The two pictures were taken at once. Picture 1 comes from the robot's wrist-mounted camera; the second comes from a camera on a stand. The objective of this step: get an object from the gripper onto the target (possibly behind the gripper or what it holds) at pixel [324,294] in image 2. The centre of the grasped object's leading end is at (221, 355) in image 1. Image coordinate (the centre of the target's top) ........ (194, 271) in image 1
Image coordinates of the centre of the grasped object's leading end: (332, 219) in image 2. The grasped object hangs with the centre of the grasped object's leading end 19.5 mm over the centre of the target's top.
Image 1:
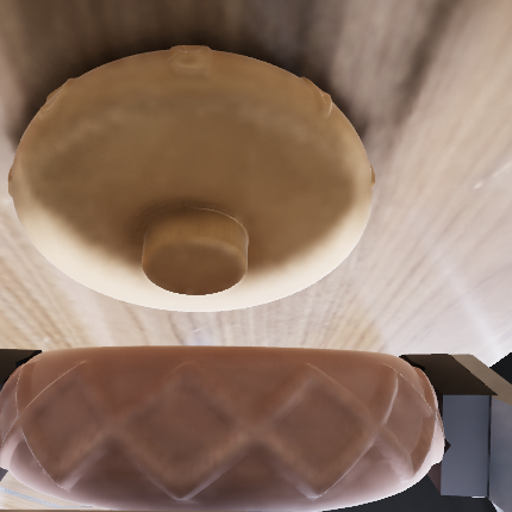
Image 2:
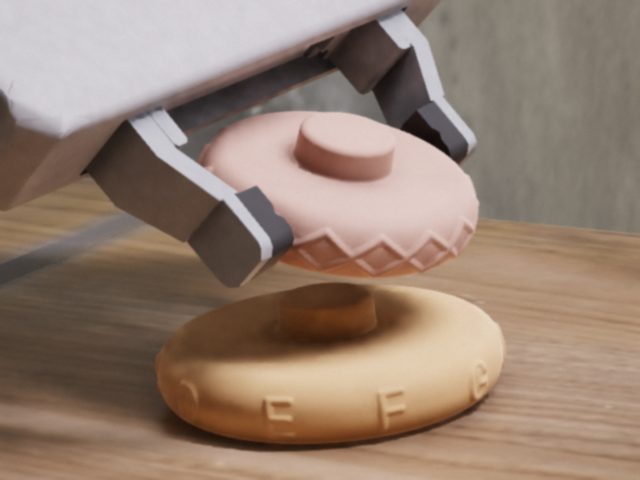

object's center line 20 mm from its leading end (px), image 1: (218, 480)
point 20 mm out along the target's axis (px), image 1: (189, 359)
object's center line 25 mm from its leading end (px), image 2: (347, 135)
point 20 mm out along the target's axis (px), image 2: (319, 223)
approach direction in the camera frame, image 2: [0.07, 0.96, 0.27]
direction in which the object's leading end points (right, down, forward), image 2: [-0.17, 0.88, 0.44]
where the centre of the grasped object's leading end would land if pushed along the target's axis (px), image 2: (337, 288)
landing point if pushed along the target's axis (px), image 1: (221, 270)
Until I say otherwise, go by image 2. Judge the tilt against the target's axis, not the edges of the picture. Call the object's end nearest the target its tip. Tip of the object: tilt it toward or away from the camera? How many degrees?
Toward, 12°
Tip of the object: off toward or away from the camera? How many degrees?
Away, 12°
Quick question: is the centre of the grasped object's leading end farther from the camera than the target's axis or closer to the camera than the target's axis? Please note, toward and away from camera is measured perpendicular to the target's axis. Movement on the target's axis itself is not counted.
farther
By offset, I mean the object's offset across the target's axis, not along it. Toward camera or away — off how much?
5.4 mm away from the camera.
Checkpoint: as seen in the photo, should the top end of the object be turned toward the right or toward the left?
left
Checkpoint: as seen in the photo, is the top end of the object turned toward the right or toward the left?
right
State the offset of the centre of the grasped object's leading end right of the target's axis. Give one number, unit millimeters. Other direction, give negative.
3.5
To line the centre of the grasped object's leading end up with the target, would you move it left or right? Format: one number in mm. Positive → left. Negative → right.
3.5
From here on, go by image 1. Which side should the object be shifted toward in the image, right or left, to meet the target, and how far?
Left, 6.4 mm
